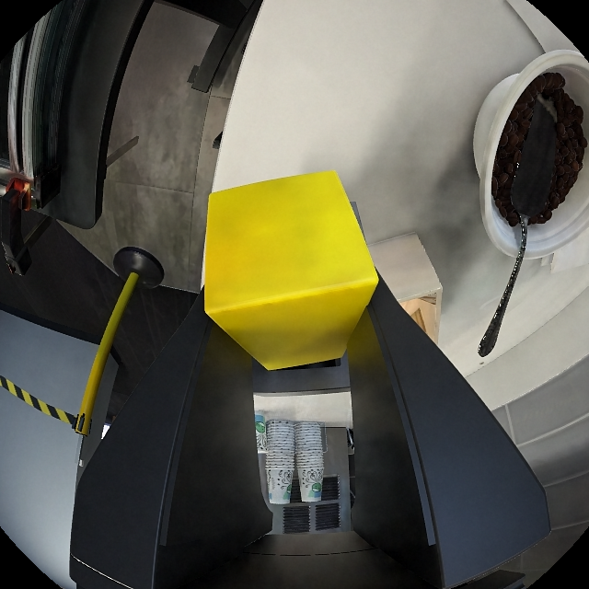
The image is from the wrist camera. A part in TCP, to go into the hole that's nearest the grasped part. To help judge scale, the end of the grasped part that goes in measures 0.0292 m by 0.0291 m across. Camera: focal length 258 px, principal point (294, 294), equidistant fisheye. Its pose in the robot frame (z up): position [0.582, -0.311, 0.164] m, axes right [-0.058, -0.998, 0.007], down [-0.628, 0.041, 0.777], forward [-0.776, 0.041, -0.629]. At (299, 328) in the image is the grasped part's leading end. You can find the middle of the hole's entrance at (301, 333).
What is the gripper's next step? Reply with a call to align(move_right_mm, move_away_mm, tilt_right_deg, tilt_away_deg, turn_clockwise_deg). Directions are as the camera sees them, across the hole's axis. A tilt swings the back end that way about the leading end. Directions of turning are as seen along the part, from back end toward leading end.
align(0.5, 0.2, 0, -1, 6)
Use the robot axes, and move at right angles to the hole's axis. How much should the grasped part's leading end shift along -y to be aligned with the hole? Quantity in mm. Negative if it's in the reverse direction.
0.4
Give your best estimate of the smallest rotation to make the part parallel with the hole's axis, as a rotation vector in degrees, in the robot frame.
[0, -1, 0]
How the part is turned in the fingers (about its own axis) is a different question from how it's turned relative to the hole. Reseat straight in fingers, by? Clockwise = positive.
+7°
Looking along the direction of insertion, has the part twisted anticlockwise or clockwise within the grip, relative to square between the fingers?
anticlockwise
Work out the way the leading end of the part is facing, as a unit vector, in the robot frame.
[-0.97, -0.03, -0.23]
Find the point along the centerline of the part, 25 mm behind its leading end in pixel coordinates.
(293, 303)
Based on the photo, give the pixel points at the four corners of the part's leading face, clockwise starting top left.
(259, 301), (327, 289), (343, 357), (267, 371)
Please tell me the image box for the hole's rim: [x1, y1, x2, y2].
[265, 297, 341, 370]
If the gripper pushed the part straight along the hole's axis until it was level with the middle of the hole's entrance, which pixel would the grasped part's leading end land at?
(300, 333)
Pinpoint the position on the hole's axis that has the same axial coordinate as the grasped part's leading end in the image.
(300, 328)
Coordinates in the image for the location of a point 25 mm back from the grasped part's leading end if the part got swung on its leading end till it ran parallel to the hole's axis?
(293, 304)
